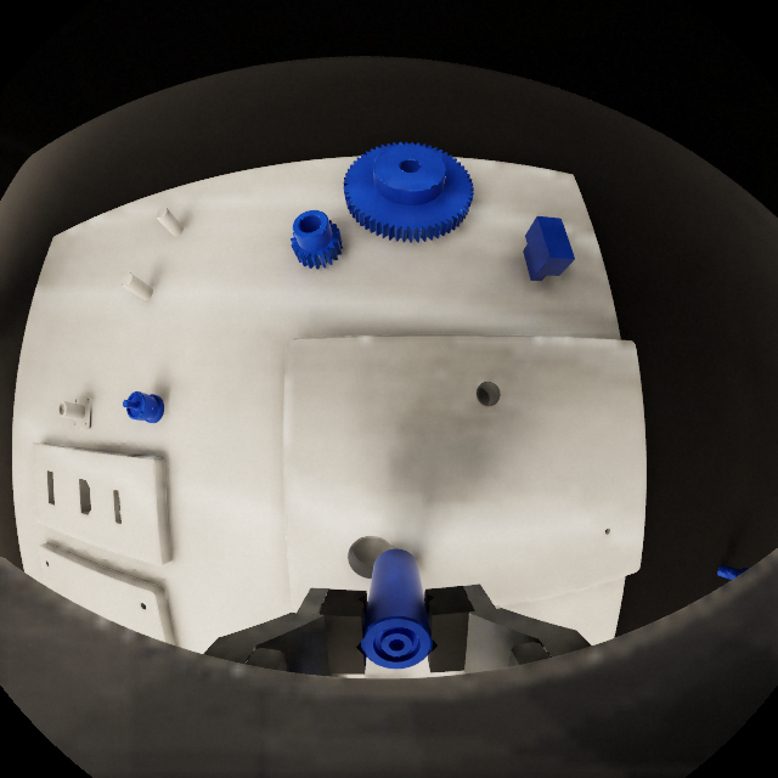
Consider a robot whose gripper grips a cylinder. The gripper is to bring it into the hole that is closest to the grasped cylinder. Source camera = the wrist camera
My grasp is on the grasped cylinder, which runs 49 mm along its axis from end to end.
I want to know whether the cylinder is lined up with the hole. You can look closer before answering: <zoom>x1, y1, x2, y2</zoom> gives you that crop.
<zoom>320, 510, 470, 660</zoom>
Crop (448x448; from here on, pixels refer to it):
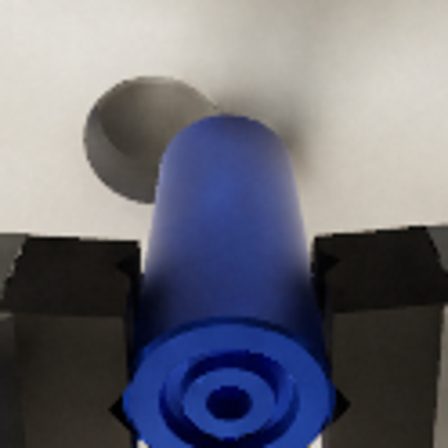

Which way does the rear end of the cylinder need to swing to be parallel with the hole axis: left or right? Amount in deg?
Right, 1 degree

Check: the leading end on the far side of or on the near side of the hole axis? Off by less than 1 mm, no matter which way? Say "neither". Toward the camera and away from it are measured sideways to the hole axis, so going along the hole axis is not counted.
Far side

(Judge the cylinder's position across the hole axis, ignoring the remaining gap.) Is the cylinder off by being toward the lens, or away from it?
Away from the lens, 3.7 mm.

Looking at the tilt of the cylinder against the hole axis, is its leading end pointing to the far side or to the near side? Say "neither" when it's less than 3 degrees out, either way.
neither

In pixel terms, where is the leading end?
[226, 174]

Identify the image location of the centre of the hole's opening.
[153, 141]

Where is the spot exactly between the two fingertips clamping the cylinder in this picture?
[227, 296]

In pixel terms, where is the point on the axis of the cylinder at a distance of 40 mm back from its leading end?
[228, 344]

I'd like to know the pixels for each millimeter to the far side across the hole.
7.6

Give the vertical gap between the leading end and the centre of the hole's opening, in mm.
0.3 mm

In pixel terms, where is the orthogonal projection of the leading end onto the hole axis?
[153, 142]

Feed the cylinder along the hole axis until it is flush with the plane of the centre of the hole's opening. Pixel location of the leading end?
[226, 173]
